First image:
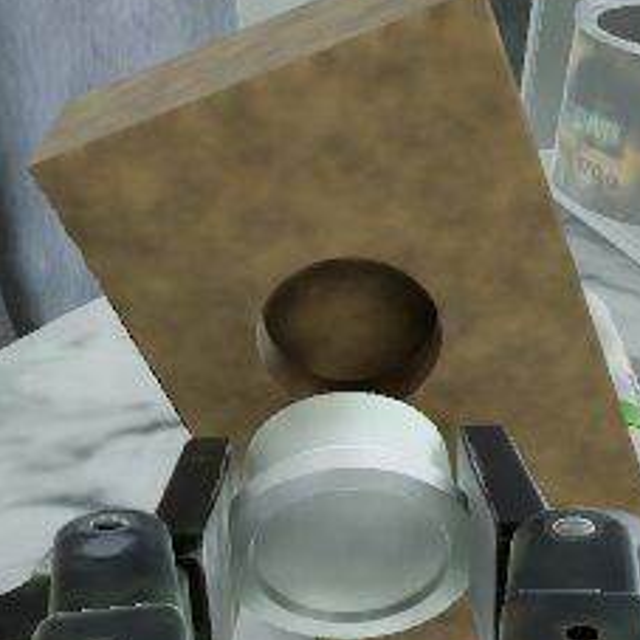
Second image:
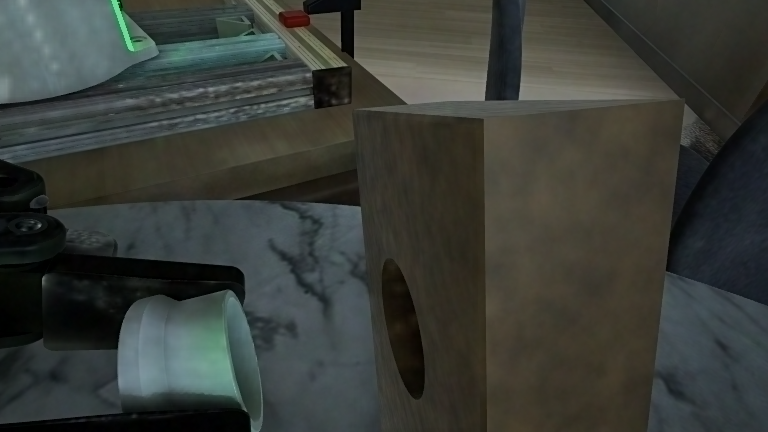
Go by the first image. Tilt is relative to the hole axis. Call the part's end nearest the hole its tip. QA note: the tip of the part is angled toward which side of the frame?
Left
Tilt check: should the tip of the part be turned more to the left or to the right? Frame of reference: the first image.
right
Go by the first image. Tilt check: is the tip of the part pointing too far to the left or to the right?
left
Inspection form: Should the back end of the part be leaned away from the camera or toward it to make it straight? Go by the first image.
The back end should be leaned 6° toward the camera.
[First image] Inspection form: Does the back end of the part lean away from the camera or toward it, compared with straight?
The back end leans 6° away from the camera.
